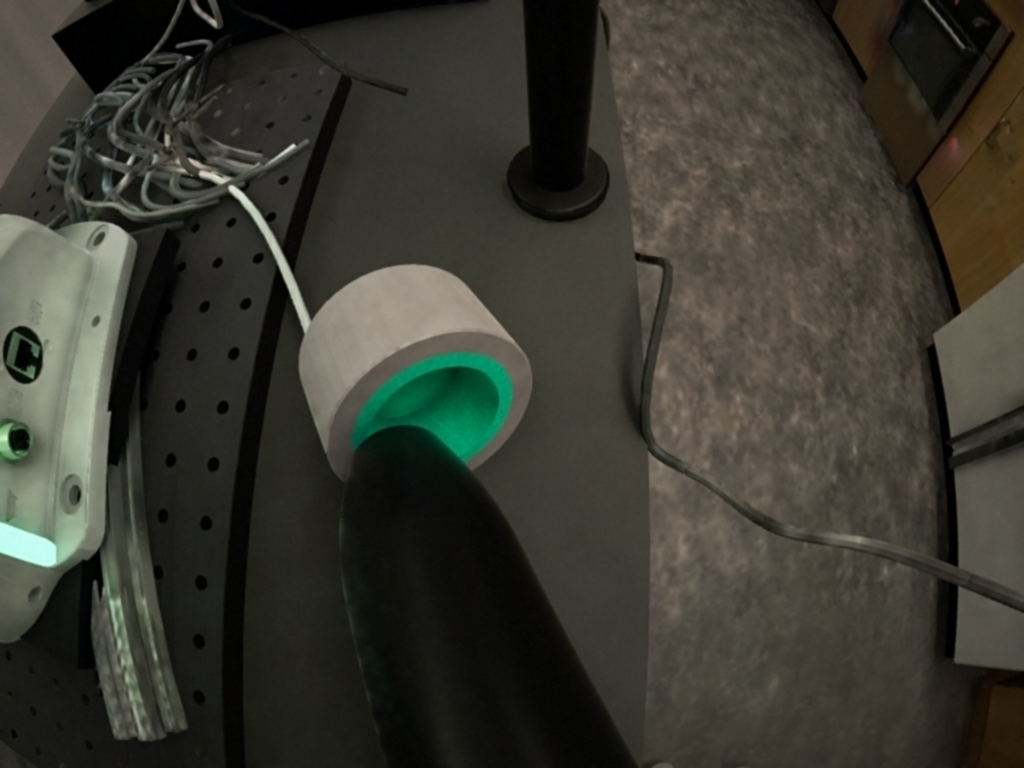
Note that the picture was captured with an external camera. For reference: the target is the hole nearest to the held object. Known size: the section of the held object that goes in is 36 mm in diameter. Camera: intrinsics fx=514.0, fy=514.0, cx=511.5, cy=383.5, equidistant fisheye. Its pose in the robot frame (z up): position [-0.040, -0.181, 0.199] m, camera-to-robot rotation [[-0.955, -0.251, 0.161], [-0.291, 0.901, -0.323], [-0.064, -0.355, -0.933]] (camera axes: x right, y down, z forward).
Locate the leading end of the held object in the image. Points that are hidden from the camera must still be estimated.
[397, 459]
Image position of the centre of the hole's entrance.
[435, 423]
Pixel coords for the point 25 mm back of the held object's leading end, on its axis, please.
[420, 533]
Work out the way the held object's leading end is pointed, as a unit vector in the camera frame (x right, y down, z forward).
[-0.36, -0.56, 0.75]
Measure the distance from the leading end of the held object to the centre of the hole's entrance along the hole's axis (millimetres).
4 mm
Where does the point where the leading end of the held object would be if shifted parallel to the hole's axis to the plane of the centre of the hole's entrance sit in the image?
[391, 448]
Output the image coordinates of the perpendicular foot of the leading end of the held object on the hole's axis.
[441, 434]
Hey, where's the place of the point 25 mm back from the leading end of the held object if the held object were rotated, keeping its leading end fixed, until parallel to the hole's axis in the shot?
[436, 536]
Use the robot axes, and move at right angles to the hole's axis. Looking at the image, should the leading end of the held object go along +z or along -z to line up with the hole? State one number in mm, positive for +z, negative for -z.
-1
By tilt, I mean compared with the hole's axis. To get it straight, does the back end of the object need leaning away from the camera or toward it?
Away from the camera
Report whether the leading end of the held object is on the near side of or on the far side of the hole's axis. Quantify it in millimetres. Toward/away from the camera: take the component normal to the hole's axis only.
0 mm
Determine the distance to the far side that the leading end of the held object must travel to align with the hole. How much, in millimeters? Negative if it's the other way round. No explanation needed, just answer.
0
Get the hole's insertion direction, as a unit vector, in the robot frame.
[0.72, -0.62, -0.31]
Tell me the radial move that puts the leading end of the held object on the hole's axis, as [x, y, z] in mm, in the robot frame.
[-8.9, -10.0, -0.8]
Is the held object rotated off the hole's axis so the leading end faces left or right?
Right
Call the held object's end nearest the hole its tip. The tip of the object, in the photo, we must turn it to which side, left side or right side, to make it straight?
left
